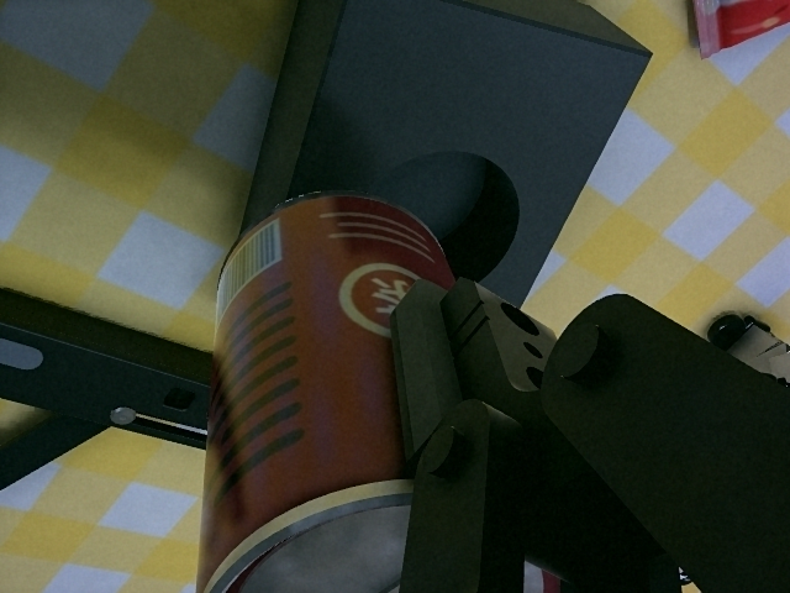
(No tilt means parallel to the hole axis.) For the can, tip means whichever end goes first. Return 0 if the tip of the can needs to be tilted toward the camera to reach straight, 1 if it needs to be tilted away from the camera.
0

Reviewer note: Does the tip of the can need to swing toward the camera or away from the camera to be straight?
The tip needs to swing 10° toward the camera.

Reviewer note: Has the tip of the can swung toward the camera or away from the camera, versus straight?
The tip has swung 10° away from the camera.

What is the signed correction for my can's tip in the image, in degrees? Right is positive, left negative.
-4°

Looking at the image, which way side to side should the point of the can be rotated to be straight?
Left

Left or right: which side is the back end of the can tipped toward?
Left

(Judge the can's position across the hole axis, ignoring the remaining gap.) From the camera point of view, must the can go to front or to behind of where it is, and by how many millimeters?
To behind, 28 mm

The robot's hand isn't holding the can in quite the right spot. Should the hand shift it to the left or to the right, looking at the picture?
It should shift it to the right.
